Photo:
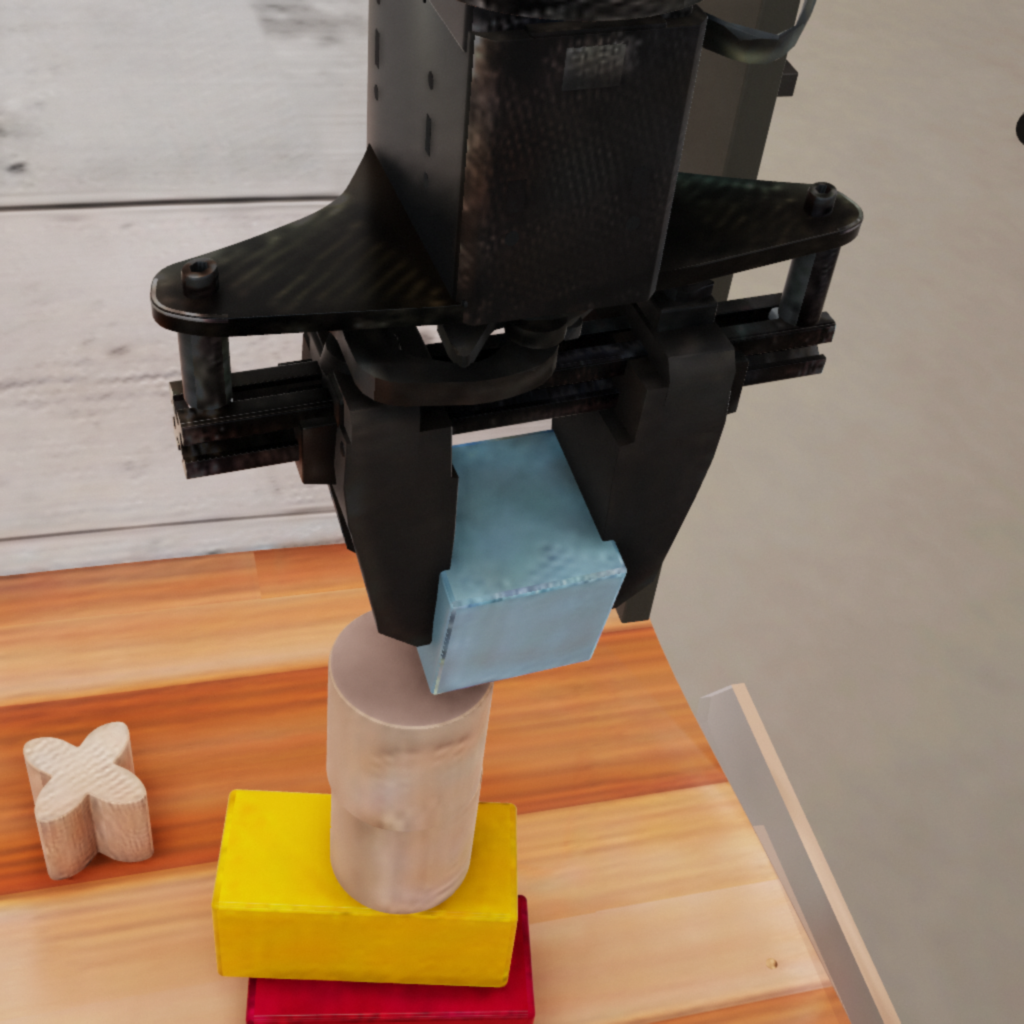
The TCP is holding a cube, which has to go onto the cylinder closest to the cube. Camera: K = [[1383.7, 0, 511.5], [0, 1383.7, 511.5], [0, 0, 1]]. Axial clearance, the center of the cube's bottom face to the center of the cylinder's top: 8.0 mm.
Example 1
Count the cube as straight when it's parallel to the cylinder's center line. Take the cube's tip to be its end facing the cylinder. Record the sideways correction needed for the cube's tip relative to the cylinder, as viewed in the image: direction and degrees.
Right, 3°
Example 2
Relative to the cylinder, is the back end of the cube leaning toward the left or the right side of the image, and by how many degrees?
Toward the right side, 3 degrees
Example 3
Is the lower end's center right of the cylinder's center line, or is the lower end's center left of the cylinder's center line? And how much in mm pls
Right, 11.9 mm
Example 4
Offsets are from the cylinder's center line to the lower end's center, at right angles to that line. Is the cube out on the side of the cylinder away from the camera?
Yes
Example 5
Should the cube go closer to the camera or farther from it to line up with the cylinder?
Closer
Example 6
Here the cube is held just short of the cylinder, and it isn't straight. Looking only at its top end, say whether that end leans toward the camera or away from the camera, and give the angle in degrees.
Toward the camera, 11°
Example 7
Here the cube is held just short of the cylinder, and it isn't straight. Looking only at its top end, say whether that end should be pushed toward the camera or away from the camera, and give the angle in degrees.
Away from the camera, 11°
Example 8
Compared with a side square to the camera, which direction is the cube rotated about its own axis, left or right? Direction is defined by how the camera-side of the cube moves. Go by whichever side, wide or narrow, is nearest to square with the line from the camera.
Right
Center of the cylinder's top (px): (412, 661)
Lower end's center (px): (487, 605)
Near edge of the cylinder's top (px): (403, 728)
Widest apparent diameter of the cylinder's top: 166 px
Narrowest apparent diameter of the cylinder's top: 125 px
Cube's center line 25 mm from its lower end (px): (507, 522)
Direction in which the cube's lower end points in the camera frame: [-0.15, 0.59, 0.80]
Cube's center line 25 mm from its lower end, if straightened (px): (500, 500)
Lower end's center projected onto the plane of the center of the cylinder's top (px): (483, 636)
